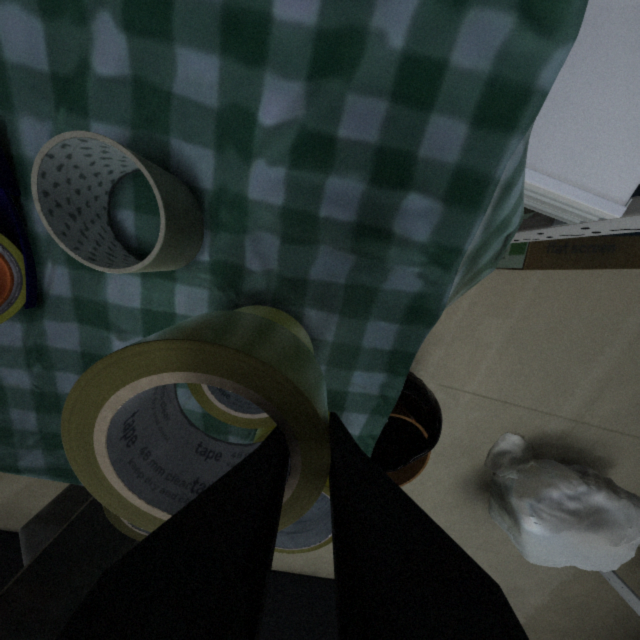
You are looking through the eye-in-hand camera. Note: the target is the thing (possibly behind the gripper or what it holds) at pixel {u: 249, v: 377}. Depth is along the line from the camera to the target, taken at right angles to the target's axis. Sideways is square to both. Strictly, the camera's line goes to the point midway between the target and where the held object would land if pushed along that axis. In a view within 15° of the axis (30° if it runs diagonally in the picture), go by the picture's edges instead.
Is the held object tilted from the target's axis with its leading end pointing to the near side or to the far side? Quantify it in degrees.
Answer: 0°
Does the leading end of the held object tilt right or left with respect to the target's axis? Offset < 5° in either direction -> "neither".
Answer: neither
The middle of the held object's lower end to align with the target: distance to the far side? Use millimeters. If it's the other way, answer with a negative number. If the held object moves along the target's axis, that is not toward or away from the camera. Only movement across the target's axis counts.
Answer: 18.7
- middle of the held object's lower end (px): x=239, y=395
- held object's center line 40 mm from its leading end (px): x=204, y=453
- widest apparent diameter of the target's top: 131 px
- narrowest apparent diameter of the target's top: 111 px
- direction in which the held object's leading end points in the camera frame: [-0.01, -0.28, 0.96]
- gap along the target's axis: 45.1 mm
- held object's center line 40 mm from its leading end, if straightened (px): x=204, y=453
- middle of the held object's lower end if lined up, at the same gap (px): x=226, y=416
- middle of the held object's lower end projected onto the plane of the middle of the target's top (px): x=259, y=361
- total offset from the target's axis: 18.7 mm
